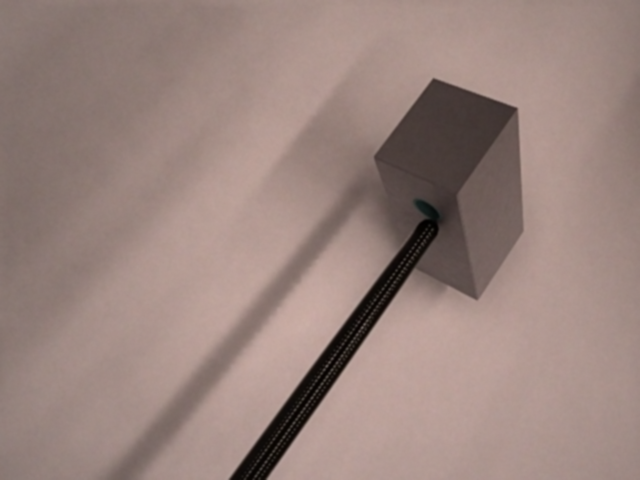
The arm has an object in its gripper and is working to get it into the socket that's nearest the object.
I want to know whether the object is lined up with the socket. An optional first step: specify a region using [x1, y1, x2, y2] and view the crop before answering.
[360, 160, 500, 300]
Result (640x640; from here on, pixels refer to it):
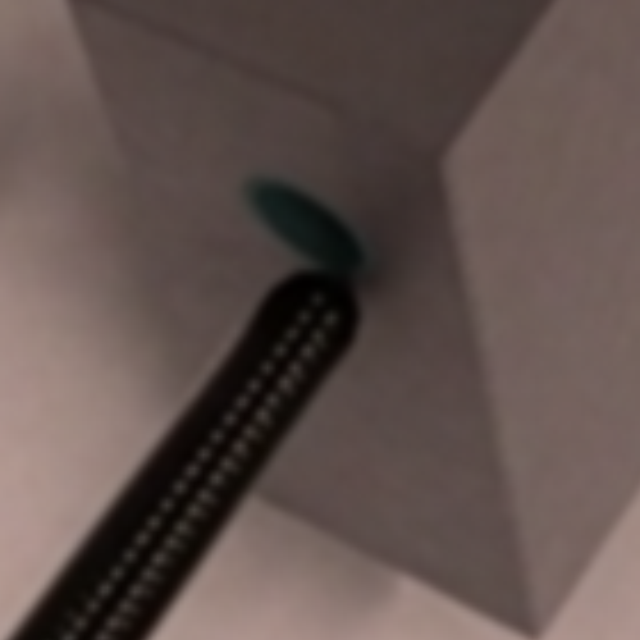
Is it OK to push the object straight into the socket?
Not yet. Tilt the object's back end 4° to the far side, pivoting on its leading end. Shift the object 3.0 mm left and 4.2 mm to the near side. Then guide it straight in.
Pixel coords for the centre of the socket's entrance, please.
(308,226)
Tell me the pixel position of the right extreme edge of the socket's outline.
(361,263)
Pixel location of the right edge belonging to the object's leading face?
(372,307)
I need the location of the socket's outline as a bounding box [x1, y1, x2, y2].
[253, 184, 363, 268]
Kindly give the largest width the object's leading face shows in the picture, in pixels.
86 px
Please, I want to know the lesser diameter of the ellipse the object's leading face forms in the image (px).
38 px
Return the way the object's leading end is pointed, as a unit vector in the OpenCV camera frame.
[0.58, -0.74, 0.33]
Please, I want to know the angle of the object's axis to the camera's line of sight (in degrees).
64°
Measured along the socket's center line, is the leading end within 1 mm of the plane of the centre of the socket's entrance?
yes
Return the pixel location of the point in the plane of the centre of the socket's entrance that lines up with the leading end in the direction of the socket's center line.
(337,281)
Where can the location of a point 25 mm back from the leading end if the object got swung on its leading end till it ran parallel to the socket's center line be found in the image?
(85,637)
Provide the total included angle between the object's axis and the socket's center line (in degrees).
4°
